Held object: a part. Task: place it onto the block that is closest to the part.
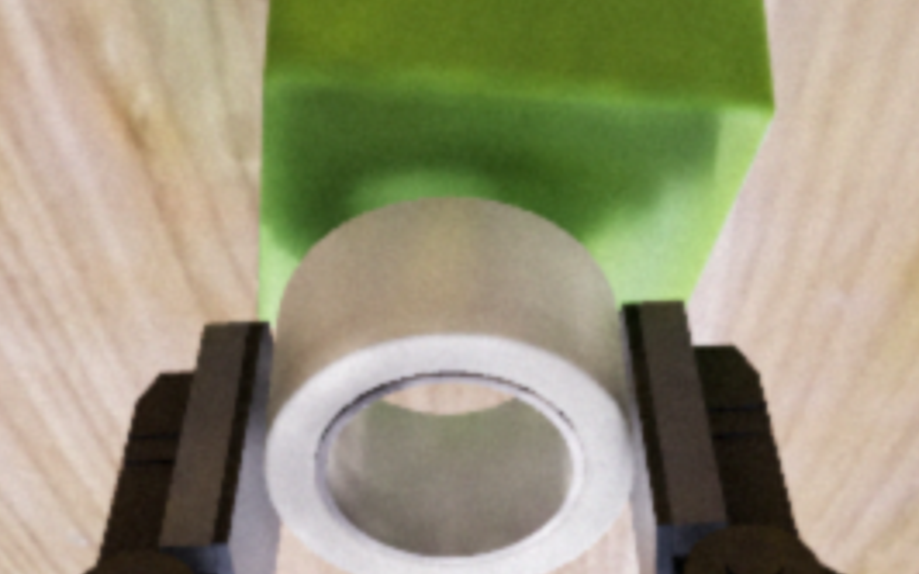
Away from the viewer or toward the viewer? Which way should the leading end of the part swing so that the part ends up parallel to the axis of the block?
toward
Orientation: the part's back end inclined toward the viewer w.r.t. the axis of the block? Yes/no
yes
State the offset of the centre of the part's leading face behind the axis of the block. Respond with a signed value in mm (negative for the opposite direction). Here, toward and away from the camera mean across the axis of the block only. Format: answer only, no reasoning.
2.7
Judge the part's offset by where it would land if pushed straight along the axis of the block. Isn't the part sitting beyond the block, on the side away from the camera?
Yes
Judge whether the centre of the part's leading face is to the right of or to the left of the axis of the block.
left
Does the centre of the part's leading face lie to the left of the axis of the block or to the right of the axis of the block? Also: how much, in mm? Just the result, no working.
5.1 mm left
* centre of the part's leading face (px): [447, 331]
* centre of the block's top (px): [491, 233]
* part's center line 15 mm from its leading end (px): [449, 421]
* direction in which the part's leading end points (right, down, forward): [-0.01, -0.66, 0.75]
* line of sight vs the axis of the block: 57 degrees
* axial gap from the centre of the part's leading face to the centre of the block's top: 11.7 mm
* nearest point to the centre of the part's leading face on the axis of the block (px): [492, 320]
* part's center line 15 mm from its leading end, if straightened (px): [446, 448]
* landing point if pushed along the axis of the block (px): [448, 245]
